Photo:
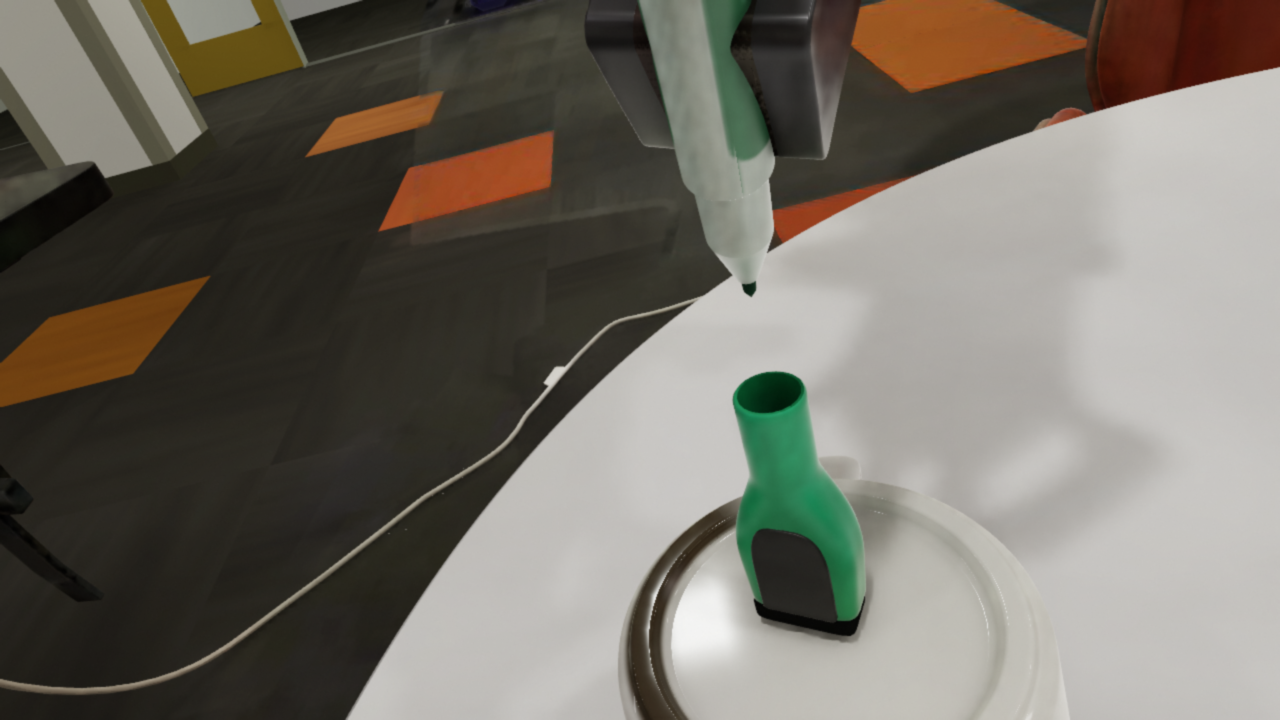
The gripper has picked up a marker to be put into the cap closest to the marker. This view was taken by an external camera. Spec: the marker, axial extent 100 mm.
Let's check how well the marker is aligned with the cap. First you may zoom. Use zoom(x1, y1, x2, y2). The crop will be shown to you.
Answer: zoom(540, 110, 920, 490)
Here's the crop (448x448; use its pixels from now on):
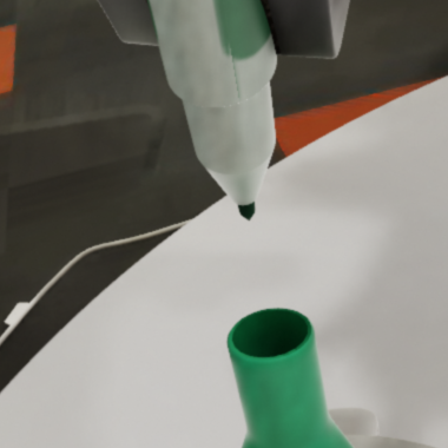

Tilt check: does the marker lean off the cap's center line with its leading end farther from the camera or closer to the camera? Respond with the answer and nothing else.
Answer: farther

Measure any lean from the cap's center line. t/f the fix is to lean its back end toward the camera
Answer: false

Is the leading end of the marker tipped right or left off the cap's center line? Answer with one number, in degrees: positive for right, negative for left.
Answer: -1

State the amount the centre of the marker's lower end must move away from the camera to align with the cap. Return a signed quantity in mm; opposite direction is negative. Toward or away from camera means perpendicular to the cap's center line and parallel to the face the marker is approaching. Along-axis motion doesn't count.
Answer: -0.4

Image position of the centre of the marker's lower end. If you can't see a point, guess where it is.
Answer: [249, 221]

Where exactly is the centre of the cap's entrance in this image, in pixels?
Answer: [269, 333]

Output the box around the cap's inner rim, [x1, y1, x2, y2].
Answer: [232, 310, 307, 357]

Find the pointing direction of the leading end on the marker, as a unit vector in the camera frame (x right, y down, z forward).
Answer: [0.22, 0.51, 0.83]

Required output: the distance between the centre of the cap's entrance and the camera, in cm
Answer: 12.0 cm

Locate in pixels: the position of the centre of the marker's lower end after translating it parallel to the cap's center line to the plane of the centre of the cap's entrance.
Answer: [271, 330]
